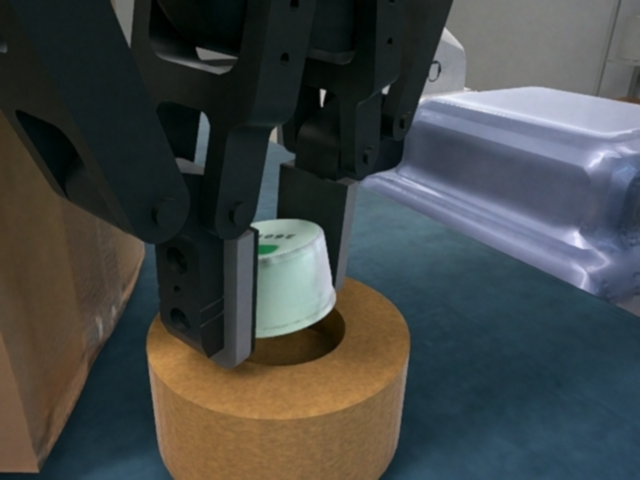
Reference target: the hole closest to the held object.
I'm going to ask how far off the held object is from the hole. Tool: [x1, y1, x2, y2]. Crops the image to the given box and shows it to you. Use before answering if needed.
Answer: [120, 170, 410, 460]
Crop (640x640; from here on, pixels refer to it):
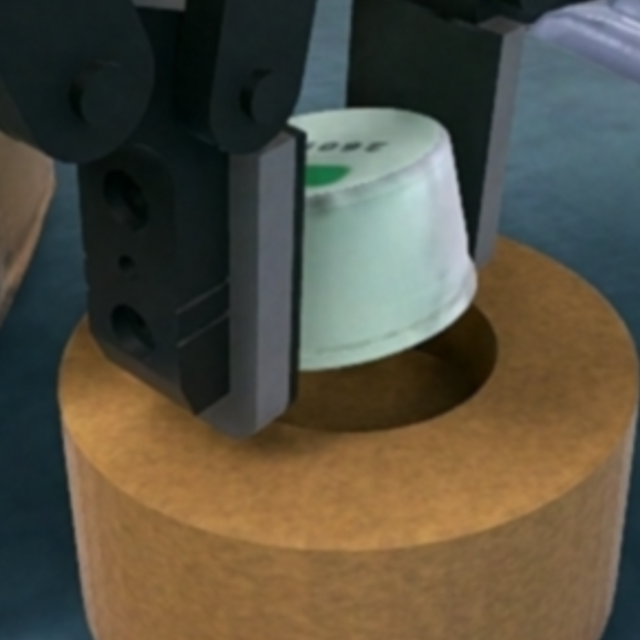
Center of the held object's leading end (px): [342, 302]
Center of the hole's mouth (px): [354, 342]
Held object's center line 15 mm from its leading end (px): [321, 190]
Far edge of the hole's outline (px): [354, 269]
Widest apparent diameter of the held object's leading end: 274 px
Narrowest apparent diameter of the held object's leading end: 119 px
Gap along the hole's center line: 7 mm
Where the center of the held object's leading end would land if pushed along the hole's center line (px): [342, 349]
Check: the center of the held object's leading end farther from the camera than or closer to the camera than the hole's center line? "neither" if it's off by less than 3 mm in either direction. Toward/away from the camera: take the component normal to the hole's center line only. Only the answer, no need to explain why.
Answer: neither
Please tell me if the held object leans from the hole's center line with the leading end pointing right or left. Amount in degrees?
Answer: 9° right
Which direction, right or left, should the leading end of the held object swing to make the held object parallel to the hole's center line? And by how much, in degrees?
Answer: 9° left
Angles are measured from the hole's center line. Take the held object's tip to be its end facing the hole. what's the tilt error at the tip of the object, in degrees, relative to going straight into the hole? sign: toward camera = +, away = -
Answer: +6°
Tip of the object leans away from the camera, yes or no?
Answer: No
